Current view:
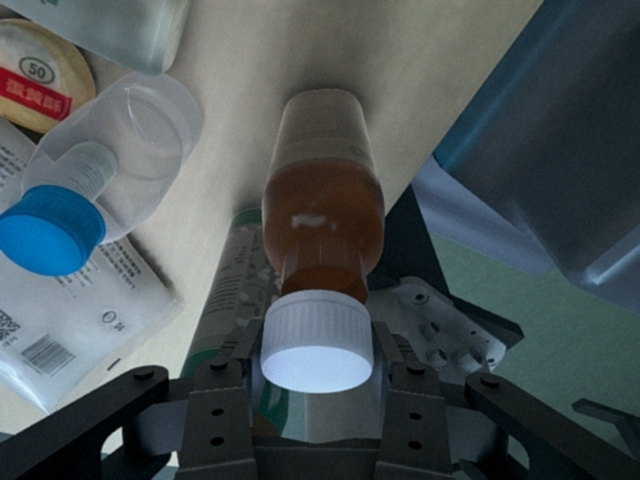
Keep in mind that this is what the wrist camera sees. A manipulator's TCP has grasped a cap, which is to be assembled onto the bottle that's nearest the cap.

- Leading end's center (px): [317, 317]
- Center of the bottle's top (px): [323, 296]
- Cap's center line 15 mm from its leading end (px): [317, 355]
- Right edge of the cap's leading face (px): [369, 318]
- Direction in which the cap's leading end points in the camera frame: [0.01, -0.74, 0.67]
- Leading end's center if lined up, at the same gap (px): [323, 307]
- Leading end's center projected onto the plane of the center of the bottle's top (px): [317, 306]
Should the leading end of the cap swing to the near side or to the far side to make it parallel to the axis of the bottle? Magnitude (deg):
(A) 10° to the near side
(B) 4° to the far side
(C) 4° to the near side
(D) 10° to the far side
D
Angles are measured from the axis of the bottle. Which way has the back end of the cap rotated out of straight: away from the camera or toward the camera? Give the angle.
Away from the camera, 10°
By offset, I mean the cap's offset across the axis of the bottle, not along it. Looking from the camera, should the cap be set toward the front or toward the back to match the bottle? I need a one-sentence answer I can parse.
It should be set toward the front.
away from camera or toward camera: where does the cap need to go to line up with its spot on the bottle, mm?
toward camera, 5 mm
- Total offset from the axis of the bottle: 6 mm
